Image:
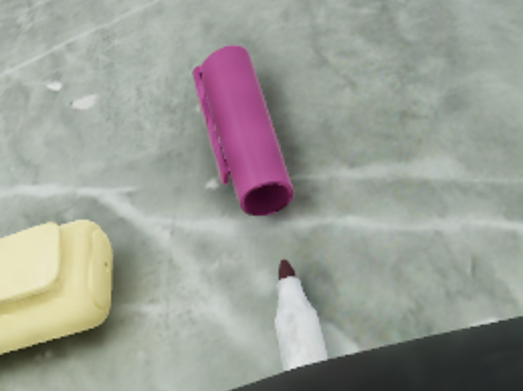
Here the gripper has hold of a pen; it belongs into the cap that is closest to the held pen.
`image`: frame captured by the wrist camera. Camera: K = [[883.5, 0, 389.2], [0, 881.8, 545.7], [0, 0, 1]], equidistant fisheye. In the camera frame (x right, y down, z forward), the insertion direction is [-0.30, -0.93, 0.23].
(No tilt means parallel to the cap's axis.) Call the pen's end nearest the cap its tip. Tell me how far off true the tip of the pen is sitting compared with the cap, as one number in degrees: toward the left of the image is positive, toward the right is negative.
-4°
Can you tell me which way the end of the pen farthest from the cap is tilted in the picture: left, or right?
Left
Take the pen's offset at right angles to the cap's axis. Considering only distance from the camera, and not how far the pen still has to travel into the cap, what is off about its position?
It is too far from the camera
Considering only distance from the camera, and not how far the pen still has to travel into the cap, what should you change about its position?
Move it closer to the camera
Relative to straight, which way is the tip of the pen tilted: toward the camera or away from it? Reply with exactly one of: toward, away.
away
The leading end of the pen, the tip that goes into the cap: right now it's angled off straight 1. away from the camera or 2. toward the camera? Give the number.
1
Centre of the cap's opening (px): (267, 199)
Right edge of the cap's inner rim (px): (289, 192)
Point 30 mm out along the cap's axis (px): (306, 325)
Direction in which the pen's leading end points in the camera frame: [-0.22, -0.93, 0.28]
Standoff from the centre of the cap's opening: 13.0 mm
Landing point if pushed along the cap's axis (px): (267, 209)
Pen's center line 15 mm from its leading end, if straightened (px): (303, 324)
